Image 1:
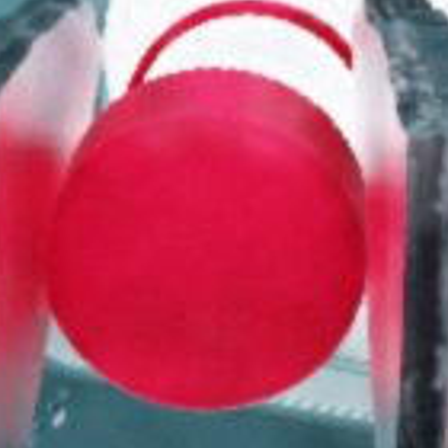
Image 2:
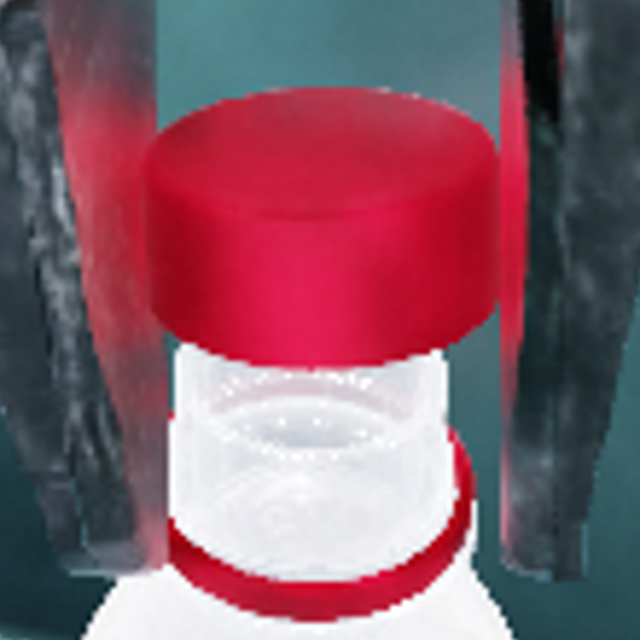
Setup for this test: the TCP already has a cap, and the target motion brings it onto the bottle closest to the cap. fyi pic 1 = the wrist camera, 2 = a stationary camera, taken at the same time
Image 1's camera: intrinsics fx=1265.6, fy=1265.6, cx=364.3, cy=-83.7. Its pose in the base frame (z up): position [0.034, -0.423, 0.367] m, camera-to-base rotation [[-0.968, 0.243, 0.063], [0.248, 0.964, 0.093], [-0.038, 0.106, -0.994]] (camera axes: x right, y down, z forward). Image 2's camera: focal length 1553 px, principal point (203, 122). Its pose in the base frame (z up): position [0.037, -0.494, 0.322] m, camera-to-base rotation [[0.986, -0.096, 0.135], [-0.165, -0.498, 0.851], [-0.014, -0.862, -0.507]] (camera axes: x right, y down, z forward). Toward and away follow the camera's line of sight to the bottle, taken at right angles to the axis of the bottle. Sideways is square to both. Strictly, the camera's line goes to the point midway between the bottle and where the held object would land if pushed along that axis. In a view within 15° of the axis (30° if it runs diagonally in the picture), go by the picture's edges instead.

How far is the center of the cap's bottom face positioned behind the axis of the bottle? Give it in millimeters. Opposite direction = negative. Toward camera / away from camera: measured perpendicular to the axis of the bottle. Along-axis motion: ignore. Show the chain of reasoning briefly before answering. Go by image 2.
Image 2: leading end at (322, 281), bottle at (309, 366)
Image 1: leading end at (216, 207), bottle at (234, 162)
Let g be the gap along the axis, d the offset away from image 2's camera, and s the offset to the right in image 2
s ≈ 0.9 mm
In image 2 it looks 7.5 mm out along the axis: 0.77 g + 0.63 d = 7.5
In image 1 it looks 5.0 mm out along the axis: 0.32 g + 0.86 d + 0.41 s = 5.0
Solving: g = 7.7 mm, d = 2.5 mm
So: 2.5
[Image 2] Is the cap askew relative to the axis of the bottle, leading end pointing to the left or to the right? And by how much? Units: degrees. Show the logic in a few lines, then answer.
Leading end at (322, 281)
10 mm back along its center line: (318, 179)
If it were straight, that would be at (325, 187)
The difference has a component of 6.6 px to the left
At about 11.57 px/mm, that's 6.6 / 11.57 = 0.6 mm
Its back end leans asin(0.6 / 10) = 3° that way, so its leading end points to the right
So: Right, 3 deg
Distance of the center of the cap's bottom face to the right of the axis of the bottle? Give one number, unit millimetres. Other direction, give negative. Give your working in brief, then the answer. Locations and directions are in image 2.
Leading end at (322, 281), bottle at (309, 366)
Gap along the axis ≈ 7.7 mm
Pushed straight on, it lands at (320, 349)
Its miss has a component of 10.0 px to the right
Scale that way ≈ 10.99 px/mm
Offset = 10.0 / 10.99 = 0.9 mm
So: 0.9
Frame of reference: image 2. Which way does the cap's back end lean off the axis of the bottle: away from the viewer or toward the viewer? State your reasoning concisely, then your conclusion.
If it were straight, the cap would be seen about 54° from end-on
It's seen about 62° from end-on
Its back end leans 62 - 54 = 8° away from the viewer, so its leading end points toward the viewer
So: Away
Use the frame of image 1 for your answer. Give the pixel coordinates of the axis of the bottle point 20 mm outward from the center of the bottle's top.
(205, 225)
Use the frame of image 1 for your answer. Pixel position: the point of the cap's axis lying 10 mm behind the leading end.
(206, 256)
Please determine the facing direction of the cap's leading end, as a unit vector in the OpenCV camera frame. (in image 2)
[0.06, 0.93, 0.37]
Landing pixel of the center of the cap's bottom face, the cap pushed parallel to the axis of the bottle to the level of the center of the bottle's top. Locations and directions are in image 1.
(227, 184)
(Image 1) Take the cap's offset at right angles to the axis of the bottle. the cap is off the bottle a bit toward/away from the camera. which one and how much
away, 2.7 mm
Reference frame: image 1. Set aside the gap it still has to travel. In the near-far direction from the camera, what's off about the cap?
It's too far from the camera.
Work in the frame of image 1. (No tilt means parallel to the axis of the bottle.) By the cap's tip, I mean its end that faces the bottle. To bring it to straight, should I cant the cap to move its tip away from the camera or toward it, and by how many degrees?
Tip away from the camera, 6°
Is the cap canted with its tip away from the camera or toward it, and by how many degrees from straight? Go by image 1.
Tip toward the camera, 6°
